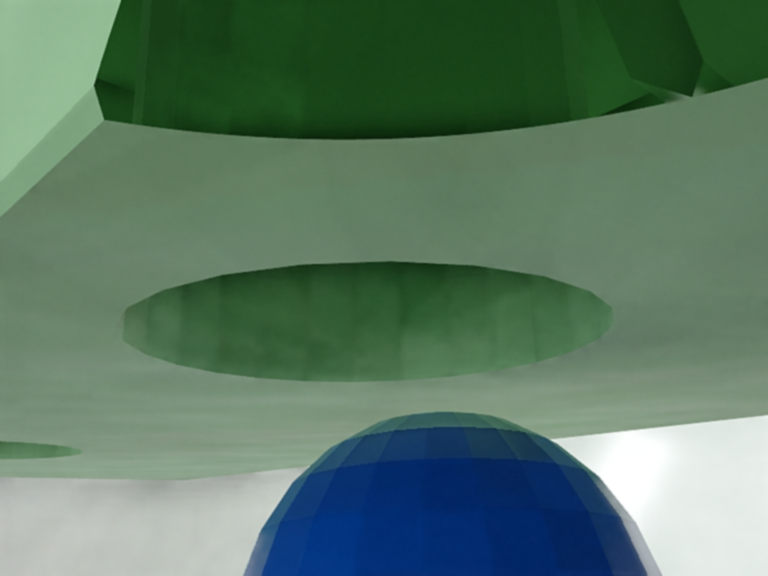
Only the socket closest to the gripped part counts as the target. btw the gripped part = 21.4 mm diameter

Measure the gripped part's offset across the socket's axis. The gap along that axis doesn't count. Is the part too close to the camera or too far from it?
Too far
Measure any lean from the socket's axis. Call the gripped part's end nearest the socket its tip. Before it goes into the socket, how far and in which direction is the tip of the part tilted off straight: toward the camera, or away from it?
7° away from the camera
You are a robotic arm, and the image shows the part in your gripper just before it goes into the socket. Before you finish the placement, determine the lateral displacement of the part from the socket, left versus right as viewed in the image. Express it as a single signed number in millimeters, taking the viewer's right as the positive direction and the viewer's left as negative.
+4 mm
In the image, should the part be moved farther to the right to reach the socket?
No
